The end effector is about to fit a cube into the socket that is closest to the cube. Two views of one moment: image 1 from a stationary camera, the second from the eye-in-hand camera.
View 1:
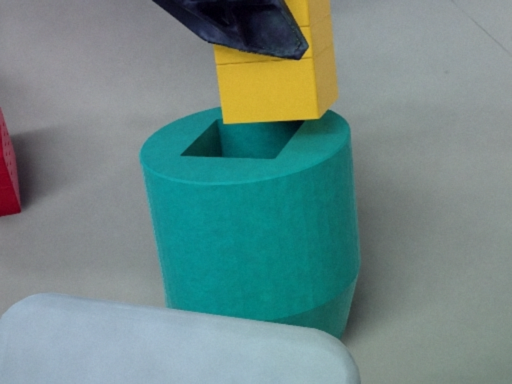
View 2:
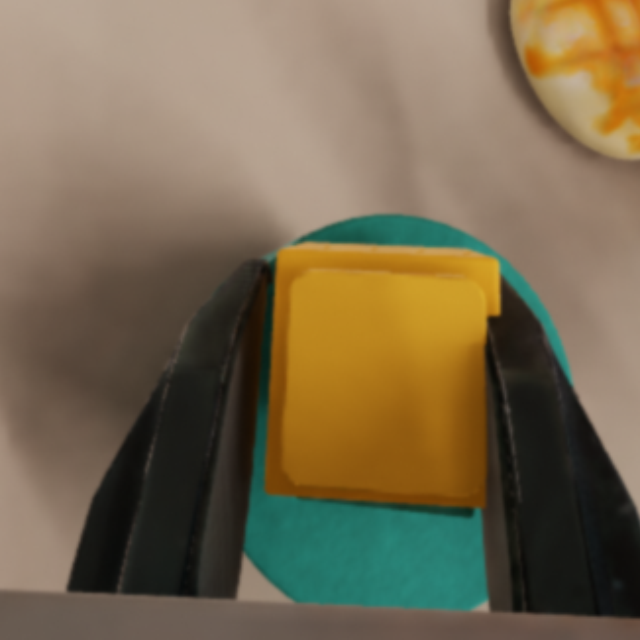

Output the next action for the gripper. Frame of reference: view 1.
Swing the cube's back end 8° nearer to the camera, pivoting on its leading end. Roll it 5° clockwise, as seen from its back end. Move the cube 14 mm to the left and 1 mm further from the camera. Then slide it straight in.
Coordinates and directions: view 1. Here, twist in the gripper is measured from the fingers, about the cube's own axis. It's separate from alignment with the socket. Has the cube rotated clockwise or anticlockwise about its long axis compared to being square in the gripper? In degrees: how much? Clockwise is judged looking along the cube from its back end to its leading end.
clockwise, 1°
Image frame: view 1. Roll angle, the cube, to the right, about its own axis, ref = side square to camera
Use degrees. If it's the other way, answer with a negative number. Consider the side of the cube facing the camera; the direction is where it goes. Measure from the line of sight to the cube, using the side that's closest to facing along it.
-16
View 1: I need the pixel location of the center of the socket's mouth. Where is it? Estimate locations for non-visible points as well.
(244, 137)
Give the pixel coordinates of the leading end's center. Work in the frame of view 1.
(282, 110)
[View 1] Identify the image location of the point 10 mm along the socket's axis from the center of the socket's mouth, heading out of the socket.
(240, 109)
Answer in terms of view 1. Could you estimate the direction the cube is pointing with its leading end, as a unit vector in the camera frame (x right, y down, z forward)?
[0.12, 0.95, 0.28]
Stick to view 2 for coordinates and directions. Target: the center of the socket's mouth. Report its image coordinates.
(393, 408)
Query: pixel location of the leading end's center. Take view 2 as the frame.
(384, 335)
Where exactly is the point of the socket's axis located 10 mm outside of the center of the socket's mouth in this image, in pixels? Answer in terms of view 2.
(402, 419)
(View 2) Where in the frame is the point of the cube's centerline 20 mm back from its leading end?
(384, 352)
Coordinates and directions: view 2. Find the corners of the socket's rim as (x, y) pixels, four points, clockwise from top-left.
(317, 305), (485, 325), (473, 518), (294, 498)
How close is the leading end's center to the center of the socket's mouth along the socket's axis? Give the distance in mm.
8 mm
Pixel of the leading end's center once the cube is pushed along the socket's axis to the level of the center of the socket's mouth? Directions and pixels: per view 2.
(377, 331)
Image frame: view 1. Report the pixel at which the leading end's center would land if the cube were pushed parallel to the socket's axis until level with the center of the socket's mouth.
(285, 133)
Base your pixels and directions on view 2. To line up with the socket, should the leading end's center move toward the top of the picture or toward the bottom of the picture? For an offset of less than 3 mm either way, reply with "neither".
down
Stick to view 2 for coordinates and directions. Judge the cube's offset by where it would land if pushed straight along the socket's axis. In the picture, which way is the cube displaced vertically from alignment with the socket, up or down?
Up
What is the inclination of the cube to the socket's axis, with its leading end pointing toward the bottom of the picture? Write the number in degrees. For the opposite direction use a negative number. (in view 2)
-2
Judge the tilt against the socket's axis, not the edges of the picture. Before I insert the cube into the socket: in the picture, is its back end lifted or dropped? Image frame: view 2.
Dropped
